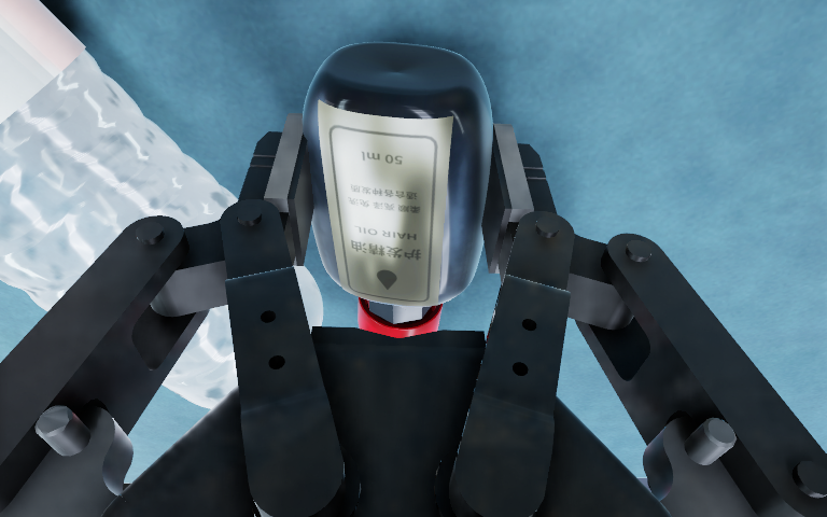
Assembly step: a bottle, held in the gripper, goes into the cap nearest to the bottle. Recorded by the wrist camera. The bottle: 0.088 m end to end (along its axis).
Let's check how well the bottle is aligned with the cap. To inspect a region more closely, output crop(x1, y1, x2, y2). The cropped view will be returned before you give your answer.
crop(260, 70, 570, 380)
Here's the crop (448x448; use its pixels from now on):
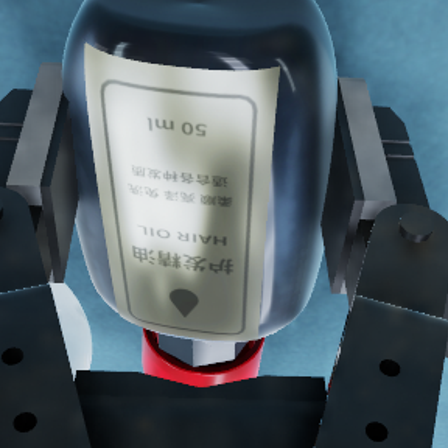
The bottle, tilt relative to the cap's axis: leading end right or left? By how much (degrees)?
right, 4.2°
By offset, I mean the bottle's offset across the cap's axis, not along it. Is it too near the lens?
Yes
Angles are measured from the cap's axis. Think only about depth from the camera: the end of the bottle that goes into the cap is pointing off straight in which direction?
Away from the camera
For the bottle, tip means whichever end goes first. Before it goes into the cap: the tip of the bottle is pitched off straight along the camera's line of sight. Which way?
Away from the lens
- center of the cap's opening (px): (204, 323)
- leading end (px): (203, 323)
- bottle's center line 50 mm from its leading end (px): (201, 173)
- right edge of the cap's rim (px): (258, 329)
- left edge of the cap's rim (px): (150, 317)
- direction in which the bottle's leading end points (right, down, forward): [-0.01, 0.65, 0.76]
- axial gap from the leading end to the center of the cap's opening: 2.2 mm
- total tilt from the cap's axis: 4.5°
